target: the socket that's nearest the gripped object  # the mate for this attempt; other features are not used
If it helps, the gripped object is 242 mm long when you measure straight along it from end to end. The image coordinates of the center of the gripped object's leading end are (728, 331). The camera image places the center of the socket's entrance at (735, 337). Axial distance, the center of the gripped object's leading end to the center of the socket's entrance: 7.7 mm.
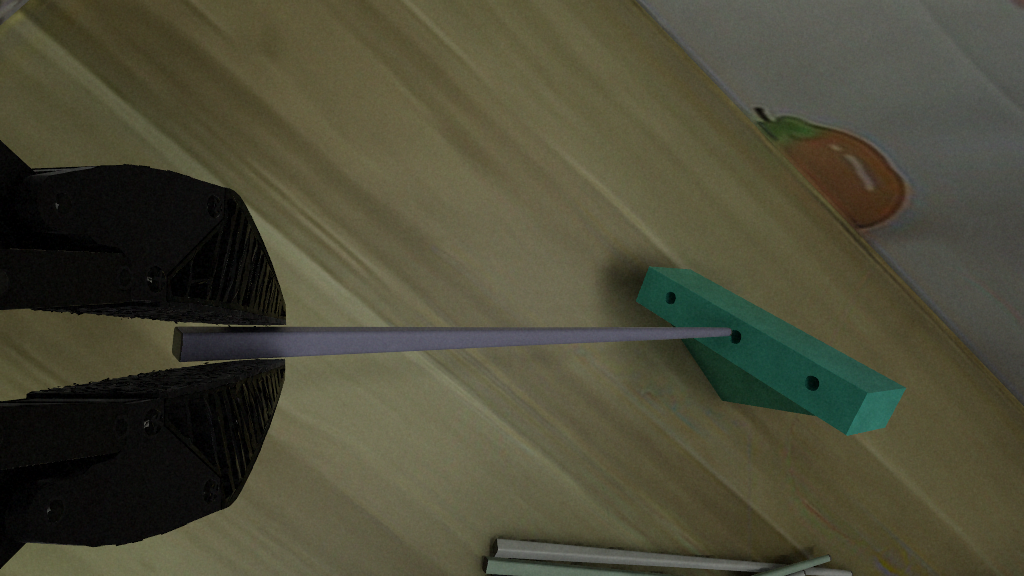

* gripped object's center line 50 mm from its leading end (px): (661, 333)
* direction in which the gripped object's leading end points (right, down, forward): [0.76, 0.03, 0.64]
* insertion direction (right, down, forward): [0.77, 0.03, 0.64]
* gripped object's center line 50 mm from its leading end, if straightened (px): (660, 333)
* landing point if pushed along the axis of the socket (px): (738, 331)
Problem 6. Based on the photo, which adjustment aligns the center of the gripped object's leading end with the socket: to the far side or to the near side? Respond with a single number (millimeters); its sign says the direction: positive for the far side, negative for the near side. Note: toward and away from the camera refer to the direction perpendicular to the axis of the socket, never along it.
1.8
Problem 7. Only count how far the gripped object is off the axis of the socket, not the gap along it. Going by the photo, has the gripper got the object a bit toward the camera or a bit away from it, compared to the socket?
A bit toward the camera, 1.8 mm.
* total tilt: 0 deg
